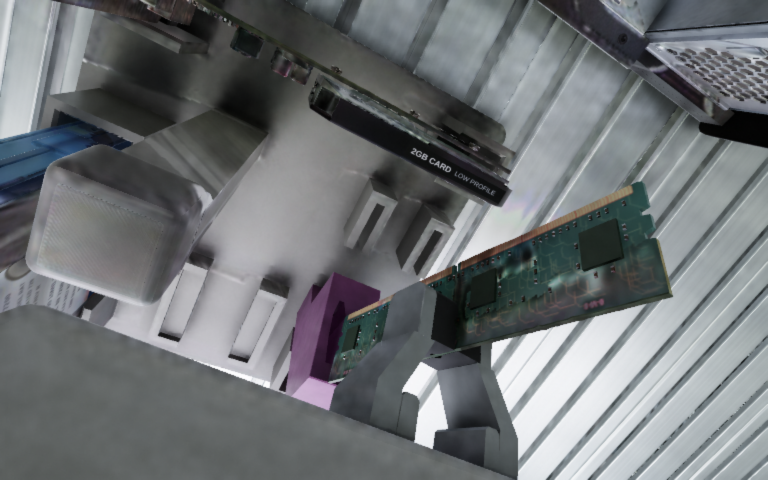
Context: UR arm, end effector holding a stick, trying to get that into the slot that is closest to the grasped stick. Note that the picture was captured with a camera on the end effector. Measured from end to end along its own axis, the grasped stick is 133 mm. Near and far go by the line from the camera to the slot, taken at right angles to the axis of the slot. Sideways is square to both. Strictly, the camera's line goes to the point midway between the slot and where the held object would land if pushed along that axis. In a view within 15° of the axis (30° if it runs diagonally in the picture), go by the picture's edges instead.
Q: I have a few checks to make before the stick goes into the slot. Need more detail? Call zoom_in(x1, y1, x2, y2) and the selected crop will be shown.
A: zoom_in(180, 80, 580, 480)
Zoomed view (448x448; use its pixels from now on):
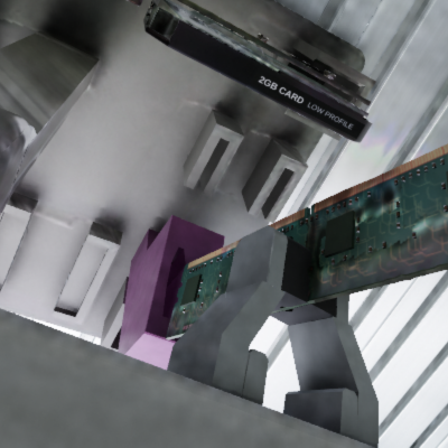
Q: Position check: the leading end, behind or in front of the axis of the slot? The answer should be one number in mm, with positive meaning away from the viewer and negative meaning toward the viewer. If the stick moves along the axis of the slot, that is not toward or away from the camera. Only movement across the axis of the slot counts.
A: -10
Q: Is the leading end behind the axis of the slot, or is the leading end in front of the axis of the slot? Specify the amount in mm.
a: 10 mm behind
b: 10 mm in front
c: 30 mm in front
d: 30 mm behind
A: b
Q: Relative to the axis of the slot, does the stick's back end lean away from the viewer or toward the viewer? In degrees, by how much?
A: Toward, 6°
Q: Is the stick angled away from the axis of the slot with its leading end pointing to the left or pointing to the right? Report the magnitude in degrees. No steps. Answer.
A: Left, 14°
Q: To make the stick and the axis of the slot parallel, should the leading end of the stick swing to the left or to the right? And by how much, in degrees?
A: Right, 14°
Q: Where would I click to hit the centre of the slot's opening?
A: (175, 280)
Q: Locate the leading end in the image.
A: (177, 300)
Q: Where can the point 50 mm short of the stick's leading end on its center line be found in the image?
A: (256, 271)
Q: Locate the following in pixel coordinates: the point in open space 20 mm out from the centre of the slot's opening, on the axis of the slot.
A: (195, 257)
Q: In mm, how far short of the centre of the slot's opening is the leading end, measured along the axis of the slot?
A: 4 mm
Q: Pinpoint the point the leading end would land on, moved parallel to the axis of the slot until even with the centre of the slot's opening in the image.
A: (172, 305)
